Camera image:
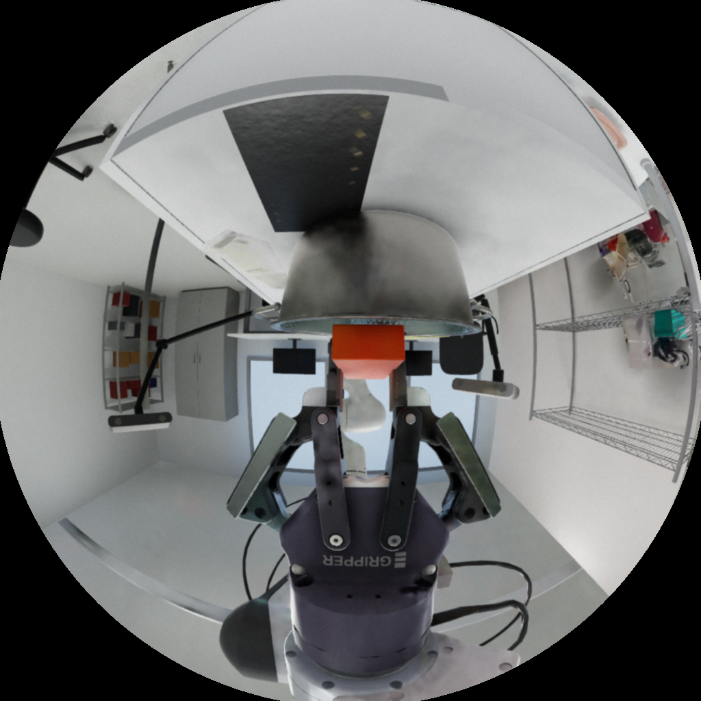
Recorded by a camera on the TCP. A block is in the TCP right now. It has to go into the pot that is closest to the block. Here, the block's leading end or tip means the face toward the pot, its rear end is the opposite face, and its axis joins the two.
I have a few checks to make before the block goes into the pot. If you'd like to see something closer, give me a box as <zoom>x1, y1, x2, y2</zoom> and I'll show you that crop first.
<zoom>130, 180, 540, 590</zoom>
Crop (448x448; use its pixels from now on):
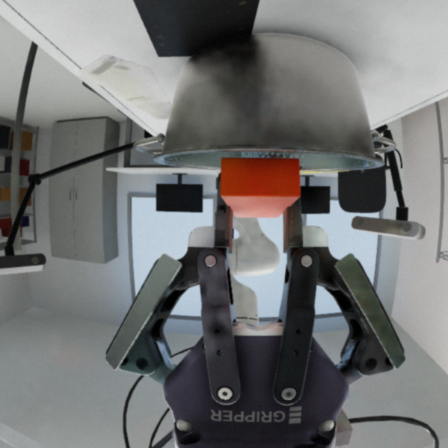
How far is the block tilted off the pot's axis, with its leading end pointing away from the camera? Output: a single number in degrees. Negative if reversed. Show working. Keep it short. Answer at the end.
If it were straight, the block would be seen about 89° from end-on
It's seen about 77° from end-on
Its rear end leans 89 - 77 = 12° nearer to the camera, so its leading end points further from the camera
Answer: 12
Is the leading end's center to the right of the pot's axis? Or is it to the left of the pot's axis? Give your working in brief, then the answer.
Leading end at (258, 182), pot at (268, 164)
Gap along the axis ≈ 10.5 mm
Pushed straight in, it lands at (258, 162)
Its miss has a component of 10.1 px to the left
Scale that way ≈ 1.85 px/mm
Offset = 10.1 / 1.85 = 5.5 mm
Answer: Left
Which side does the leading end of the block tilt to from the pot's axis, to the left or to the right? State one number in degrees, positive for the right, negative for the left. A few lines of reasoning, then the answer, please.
Leading end at (258, 182)
10 mm back along its center line: (258, 201)
If it were straight, that would be at (257, 201)
The difference has a component of 0.2 px to the right
At about 1.92 px/mm, that's 0.2 / 1.92 = 0.1 mm
Its rear end leans asin(0.1 / 10) = 1° that way, so its leading end points to the left
Answer: -1
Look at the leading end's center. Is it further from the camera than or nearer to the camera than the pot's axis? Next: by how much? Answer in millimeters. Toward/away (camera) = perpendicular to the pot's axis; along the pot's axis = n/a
Hard to tell from this view: probably between 24.0 mm nearer and 0.0 mm. A closer look or another angle would help.
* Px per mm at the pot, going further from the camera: 0.2
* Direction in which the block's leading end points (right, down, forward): [0.02, -0.98, 0.20]
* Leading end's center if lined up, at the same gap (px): (268, 183)
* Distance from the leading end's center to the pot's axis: 8.8 mm
